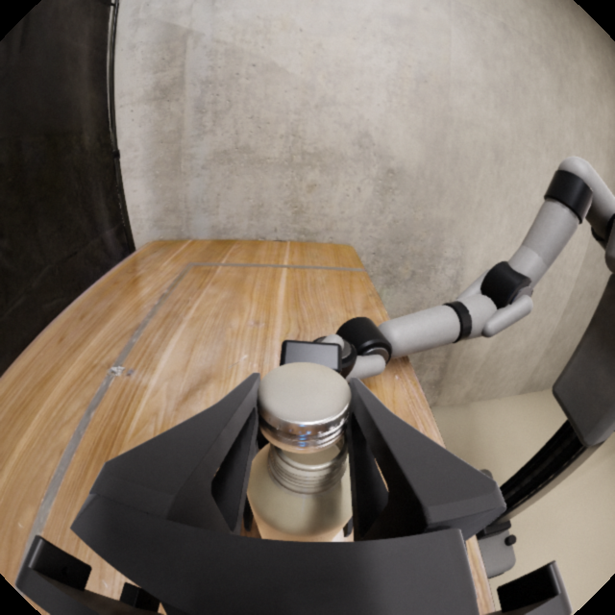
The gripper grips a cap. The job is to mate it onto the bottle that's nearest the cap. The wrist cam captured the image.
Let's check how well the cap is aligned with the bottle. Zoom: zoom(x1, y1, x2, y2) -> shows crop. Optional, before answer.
zoom(250, 340, 410, 500)
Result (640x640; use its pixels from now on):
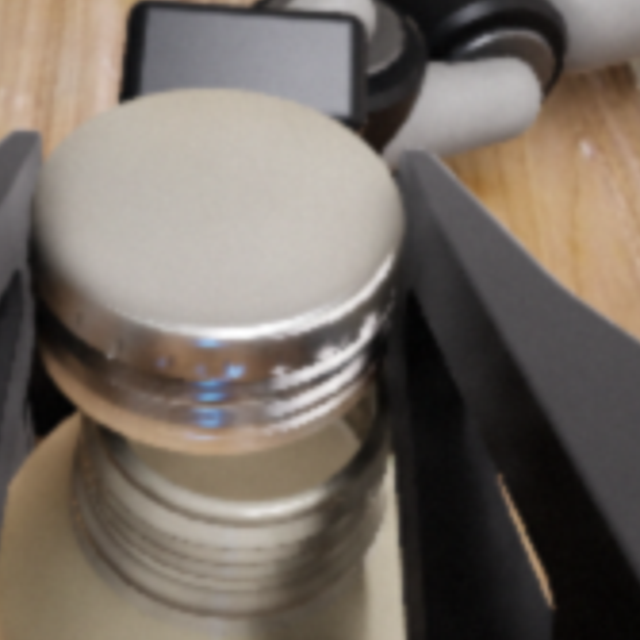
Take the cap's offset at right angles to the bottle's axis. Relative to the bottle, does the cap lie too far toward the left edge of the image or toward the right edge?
It lies too far toward the left edge.
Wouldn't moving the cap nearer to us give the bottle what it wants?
Yes
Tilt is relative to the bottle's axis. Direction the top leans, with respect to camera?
Away from the camera.
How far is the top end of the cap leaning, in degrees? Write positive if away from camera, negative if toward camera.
+5°
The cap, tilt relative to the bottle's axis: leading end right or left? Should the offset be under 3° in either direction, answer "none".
none
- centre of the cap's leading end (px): (211, 309)
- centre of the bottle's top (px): (243, 382)
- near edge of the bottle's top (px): (229, 517)
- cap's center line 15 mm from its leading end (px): (217, 210)
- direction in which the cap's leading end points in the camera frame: [-0.05, 0.90, 0.43]
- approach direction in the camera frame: [-0.06, 0.86, 0.51]
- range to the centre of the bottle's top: 12.4 cm
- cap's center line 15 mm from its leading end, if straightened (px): (220, 220)
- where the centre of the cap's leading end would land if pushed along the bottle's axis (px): (209, 334)
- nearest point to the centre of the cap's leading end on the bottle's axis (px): (246, 358)
